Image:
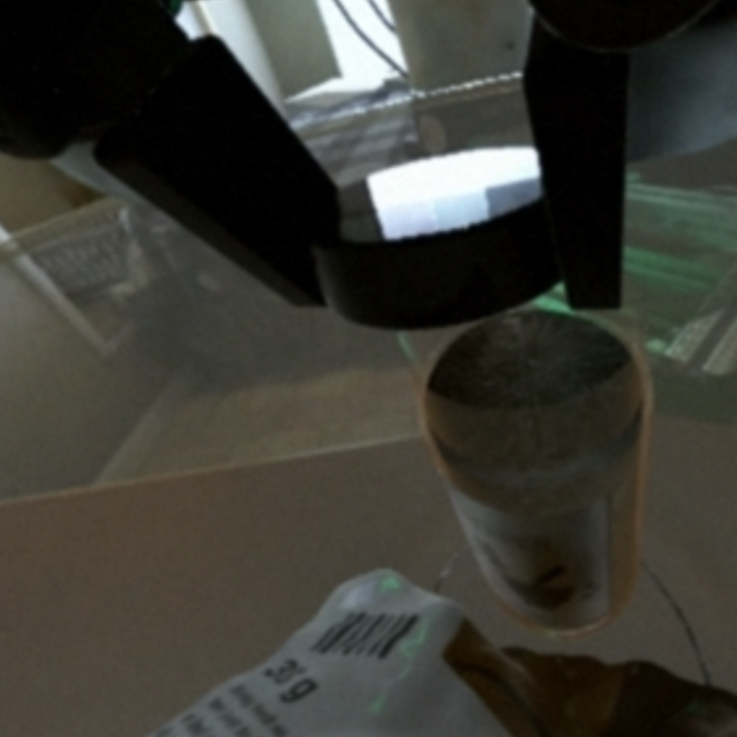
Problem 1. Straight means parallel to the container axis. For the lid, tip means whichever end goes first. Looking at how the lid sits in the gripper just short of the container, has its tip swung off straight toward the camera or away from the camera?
Its tip has swung 5° toward the camera.
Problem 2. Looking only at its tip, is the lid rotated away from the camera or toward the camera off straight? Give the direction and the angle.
Toward the camera, 5°
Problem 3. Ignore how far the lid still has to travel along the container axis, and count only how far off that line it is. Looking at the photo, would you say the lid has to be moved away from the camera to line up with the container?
No
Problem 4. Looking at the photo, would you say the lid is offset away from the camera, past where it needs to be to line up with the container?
Yes
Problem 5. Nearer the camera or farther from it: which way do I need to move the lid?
Nearer the camera.
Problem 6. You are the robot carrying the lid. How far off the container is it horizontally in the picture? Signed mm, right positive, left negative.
-8.4 mm
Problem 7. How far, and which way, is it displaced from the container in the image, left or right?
8.4 mm left
